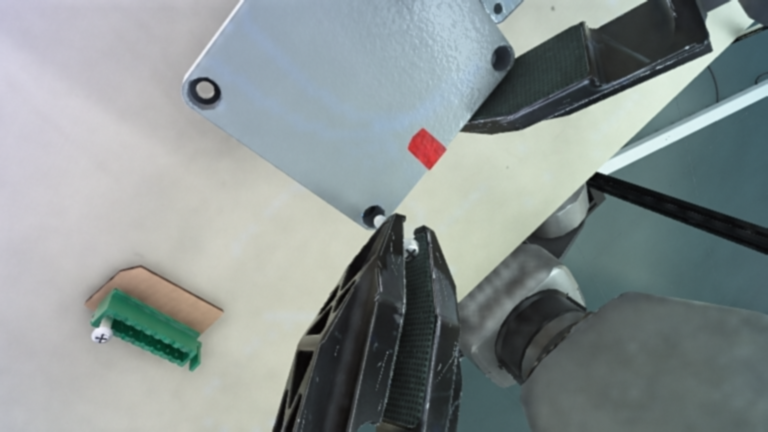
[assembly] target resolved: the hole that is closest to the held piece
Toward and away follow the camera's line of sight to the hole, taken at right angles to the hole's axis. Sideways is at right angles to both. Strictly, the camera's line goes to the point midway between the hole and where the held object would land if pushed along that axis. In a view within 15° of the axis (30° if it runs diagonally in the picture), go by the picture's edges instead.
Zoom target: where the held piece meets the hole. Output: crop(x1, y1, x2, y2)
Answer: crop(330, 190, 430, 290)
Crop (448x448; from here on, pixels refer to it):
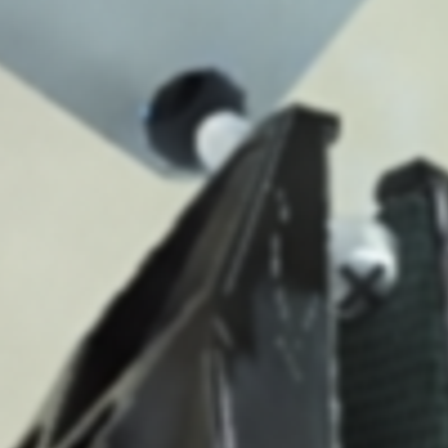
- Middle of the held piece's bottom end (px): [219, 135]
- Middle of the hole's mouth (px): [196, 120]
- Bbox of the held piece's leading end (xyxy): [192, 108, 245, 161]
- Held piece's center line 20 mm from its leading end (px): [334, 258]
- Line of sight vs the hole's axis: 31 degrees
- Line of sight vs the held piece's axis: 32 degrees
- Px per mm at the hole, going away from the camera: 11.1
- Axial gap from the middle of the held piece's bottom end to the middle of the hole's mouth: 6 mm
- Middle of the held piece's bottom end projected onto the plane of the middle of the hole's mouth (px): [187, 102]
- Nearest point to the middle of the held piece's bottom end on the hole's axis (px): [227, 153]
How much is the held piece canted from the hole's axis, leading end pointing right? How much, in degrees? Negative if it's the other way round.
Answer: 1
